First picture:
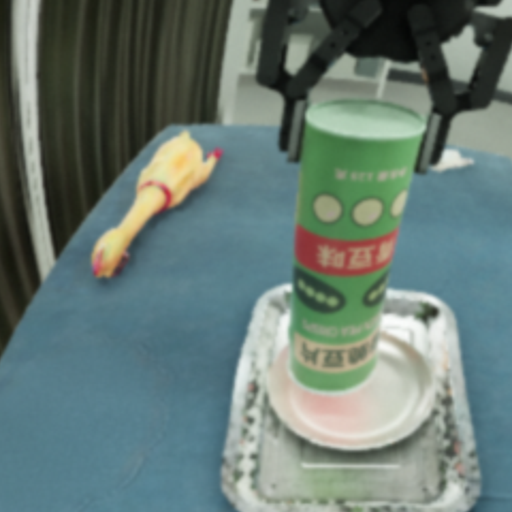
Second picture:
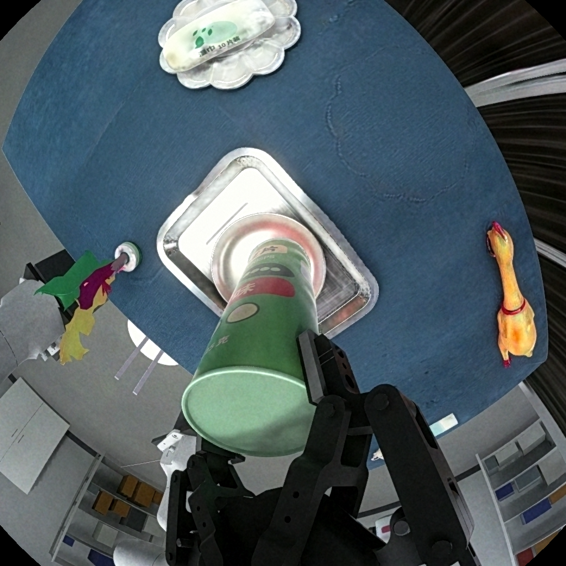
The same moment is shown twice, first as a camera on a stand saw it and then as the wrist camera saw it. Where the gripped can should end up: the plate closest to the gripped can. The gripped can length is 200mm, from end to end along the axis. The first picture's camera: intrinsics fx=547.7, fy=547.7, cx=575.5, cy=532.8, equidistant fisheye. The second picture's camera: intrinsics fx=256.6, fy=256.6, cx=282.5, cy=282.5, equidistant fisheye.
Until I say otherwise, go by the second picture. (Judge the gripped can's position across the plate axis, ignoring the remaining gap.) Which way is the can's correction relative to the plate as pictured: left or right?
Left

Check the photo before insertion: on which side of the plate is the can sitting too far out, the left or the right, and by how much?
The right, 13.0 mm

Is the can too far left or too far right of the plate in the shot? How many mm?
Right, 13.0 mm

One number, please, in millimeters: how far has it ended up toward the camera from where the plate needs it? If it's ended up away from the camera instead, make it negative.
+12.8 mm
